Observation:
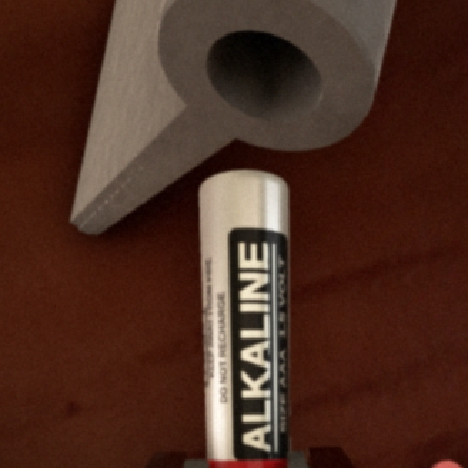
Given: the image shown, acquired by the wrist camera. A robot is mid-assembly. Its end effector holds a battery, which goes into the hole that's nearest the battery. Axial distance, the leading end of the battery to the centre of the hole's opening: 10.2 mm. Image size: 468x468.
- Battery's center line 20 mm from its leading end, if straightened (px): (205, 359)
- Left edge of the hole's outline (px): (206, 61)

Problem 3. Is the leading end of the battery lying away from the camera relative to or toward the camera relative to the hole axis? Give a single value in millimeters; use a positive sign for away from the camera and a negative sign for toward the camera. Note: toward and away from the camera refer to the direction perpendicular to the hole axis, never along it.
2.6

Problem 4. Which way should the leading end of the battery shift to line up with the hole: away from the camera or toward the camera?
Toward
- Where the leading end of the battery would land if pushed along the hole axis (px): (263, 97)
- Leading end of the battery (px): (243, 187)
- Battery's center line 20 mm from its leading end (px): (247, 366)
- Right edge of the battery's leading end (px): (287, 188)

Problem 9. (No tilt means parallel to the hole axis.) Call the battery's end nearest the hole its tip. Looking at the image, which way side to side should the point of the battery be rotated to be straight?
Right

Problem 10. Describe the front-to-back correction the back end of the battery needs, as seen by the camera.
Leaning toward the camera

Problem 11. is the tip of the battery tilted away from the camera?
no
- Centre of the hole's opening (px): (264, 80)
